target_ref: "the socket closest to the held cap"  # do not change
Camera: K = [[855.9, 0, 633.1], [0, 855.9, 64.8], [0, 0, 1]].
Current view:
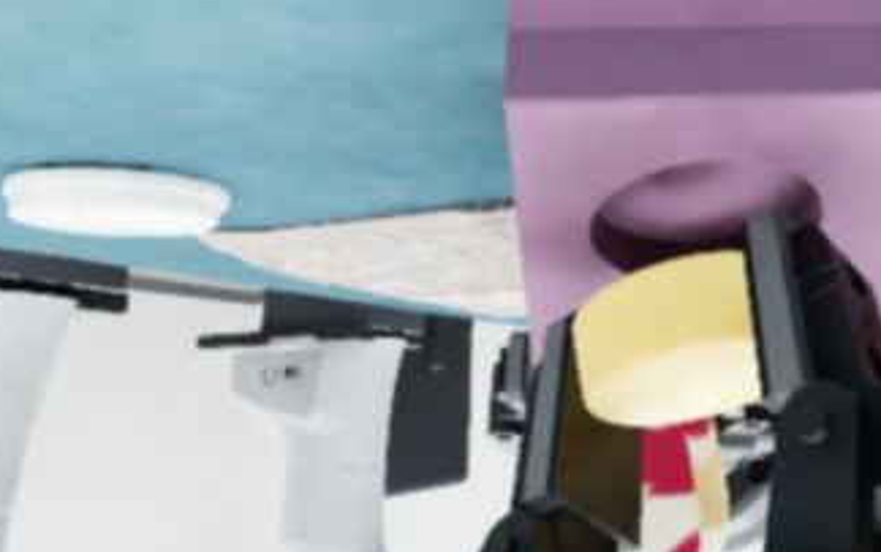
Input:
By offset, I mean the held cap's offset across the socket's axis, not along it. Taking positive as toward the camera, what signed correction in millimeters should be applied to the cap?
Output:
+2.4 mm
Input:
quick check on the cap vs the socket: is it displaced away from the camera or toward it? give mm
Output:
away from the camera, 2.4 mm
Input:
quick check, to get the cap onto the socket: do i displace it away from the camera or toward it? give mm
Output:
toward the camera, 2.4 mm
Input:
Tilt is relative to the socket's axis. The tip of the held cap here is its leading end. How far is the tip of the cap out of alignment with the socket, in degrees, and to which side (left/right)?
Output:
8 degrees, left
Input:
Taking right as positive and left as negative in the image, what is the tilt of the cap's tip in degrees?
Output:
-8°
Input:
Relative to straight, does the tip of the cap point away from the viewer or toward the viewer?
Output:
toward
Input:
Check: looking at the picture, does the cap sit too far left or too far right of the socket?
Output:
Too far left
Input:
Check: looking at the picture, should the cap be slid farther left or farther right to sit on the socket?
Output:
Farther right
